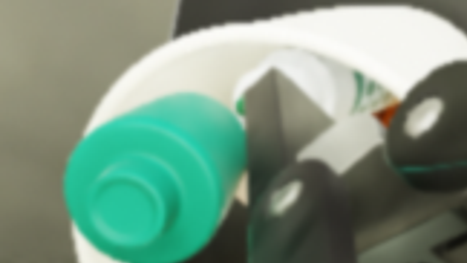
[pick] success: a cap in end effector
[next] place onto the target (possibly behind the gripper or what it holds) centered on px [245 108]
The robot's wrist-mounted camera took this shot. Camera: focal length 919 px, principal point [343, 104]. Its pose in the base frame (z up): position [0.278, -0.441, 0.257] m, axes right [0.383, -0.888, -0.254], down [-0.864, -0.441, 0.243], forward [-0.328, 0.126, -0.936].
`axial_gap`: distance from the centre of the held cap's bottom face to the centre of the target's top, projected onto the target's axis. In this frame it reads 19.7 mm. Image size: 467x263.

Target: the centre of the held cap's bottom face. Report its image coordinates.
[192, 146]

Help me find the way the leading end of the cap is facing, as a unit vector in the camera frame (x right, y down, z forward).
[0.13, -0.19, 0.97]

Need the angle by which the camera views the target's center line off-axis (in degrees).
25°

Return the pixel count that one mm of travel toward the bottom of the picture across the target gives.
6.0

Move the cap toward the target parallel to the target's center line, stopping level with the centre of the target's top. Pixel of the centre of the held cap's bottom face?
[242, 111]

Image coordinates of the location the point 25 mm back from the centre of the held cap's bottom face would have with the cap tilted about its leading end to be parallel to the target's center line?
[105, 207]

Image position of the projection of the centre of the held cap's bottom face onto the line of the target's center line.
[195, 143]

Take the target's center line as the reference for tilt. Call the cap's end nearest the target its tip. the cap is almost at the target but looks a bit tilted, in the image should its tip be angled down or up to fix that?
its tip should be angled up.

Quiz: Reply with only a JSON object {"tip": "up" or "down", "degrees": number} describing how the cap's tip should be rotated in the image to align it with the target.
{"tip": "up", "degrees": 3}

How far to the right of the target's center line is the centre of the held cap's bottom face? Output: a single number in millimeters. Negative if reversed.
0

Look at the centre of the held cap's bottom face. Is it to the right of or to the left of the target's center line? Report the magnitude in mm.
0 mm

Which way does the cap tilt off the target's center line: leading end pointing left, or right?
left

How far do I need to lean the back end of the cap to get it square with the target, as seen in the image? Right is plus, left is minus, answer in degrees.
-7°

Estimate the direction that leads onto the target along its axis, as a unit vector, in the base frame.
[0.00, 0.00, -1.00]

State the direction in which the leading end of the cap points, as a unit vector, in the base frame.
[-0.11, 0.09, -0.99]

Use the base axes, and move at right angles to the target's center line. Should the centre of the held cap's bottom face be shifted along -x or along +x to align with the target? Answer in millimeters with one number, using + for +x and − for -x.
1

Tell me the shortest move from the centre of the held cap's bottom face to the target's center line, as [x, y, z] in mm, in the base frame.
[0.6, -0.2, 0.0]
